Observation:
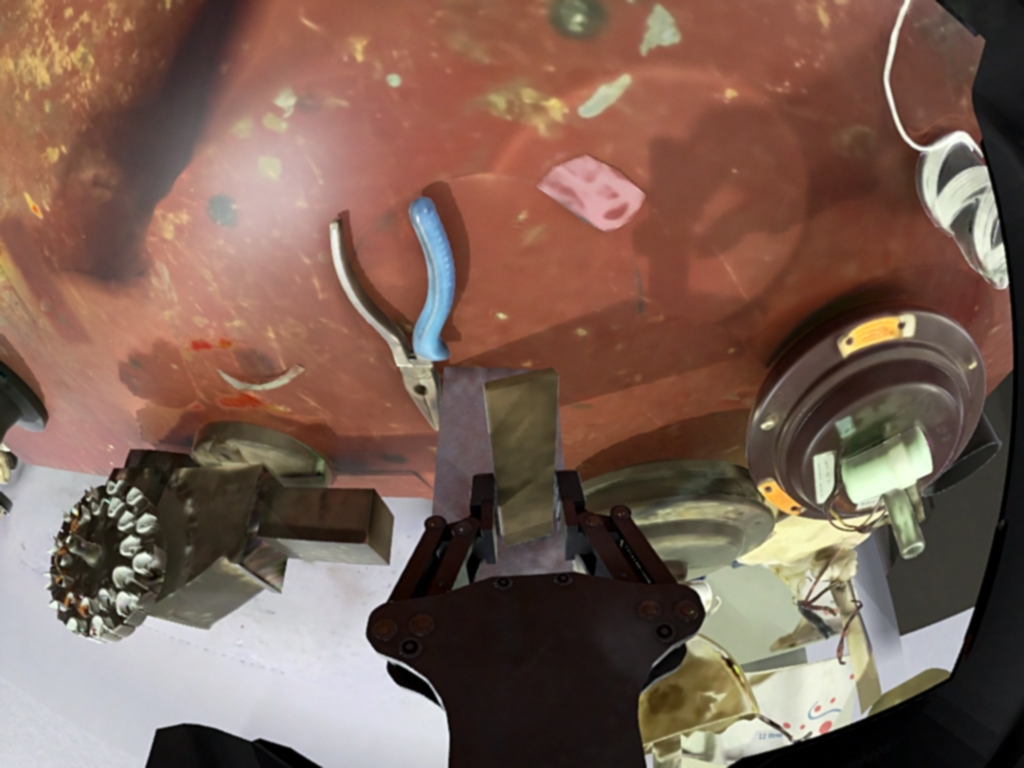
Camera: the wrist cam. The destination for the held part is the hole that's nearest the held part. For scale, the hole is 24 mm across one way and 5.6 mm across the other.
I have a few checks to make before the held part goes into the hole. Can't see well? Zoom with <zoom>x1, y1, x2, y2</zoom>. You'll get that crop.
<zoom>470, 420, 650, 600</zoom>
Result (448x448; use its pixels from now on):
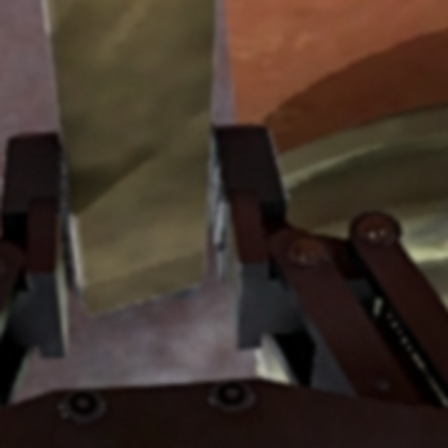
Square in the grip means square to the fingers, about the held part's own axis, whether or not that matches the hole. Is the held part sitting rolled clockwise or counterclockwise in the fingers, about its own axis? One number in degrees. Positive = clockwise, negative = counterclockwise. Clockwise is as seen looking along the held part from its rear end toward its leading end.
-15
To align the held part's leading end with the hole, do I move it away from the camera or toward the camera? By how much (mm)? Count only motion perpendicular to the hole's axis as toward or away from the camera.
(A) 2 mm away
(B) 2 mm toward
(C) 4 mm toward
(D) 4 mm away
D
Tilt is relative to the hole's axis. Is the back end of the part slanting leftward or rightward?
It slants leftward.
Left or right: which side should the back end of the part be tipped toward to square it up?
Right
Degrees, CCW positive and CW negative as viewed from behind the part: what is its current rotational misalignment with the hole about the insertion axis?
15°
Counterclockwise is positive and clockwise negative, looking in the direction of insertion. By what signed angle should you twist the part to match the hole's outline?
-15°
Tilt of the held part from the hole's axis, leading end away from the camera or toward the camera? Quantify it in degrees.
toward, 8 degrees
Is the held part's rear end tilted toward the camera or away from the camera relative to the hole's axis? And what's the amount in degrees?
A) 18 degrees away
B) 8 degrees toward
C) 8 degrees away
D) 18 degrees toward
C
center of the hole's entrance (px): [137, 285]
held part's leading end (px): [142, 292]
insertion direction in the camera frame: [-0.07, 0.62, 0.78]
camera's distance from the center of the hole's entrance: 21.8 cm
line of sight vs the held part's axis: 29 degrees
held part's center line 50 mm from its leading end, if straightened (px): [177, 178]
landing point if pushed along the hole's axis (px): [138, 306]
